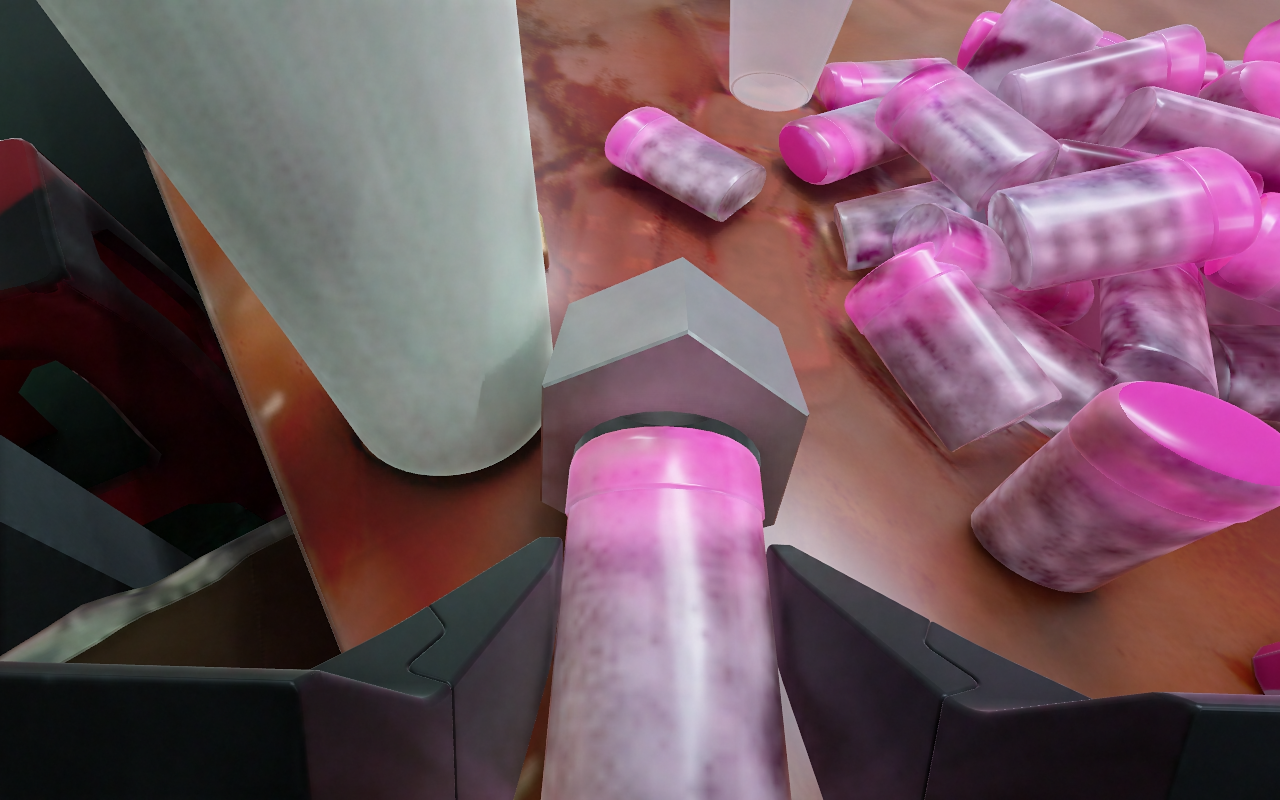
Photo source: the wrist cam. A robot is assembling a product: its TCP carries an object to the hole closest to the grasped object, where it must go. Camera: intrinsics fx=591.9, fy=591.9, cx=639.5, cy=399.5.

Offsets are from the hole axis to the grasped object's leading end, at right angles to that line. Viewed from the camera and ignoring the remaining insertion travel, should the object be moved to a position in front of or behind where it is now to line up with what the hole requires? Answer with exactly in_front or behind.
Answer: behind
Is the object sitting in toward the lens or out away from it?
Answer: in
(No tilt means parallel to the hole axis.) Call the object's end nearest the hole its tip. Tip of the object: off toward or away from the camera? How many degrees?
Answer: Toward, 20°
